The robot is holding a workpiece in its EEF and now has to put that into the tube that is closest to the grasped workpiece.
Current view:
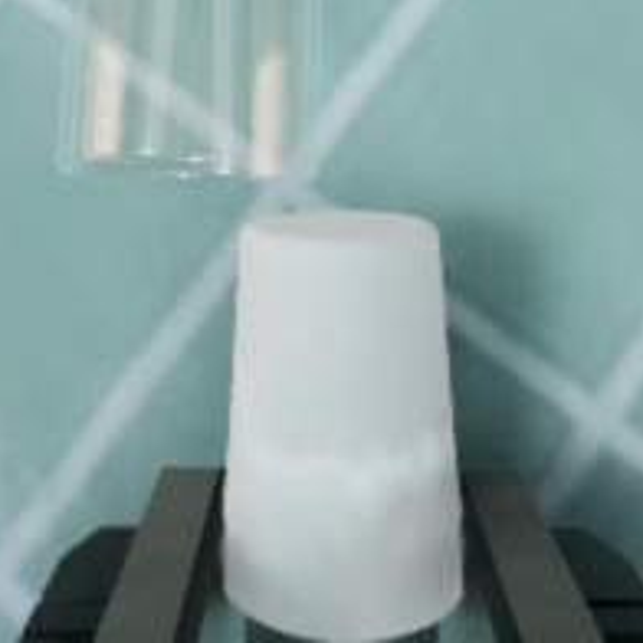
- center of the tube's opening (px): [188, 174]
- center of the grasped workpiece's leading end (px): [339, 223]
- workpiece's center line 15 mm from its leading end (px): [340, 409]
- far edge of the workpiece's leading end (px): [332, 209]
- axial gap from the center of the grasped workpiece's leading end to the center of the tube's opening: 3.3 mm
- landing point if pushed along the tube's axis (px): [339, 181]
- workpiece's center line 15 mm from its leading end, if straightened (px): [336, 418]
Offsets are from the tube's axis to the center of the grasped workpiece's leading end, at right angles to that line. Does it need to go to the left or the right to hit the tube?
left
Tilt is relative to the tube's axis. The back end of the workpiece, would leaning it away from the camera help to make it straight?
No
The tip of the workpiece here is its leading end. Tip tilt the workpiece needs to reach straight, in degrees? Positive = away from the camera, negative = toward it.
+10°
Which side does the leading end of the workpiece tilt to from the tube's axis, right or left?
left
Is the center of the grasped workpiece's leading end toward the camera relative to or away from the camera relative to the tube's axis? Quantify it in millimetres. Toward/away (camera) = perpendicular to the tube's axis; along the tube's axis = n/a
Can't tell exactly from this view: somewhere between 2.0 mm toward and 9.0 mm away. A closer look or another angle would help.
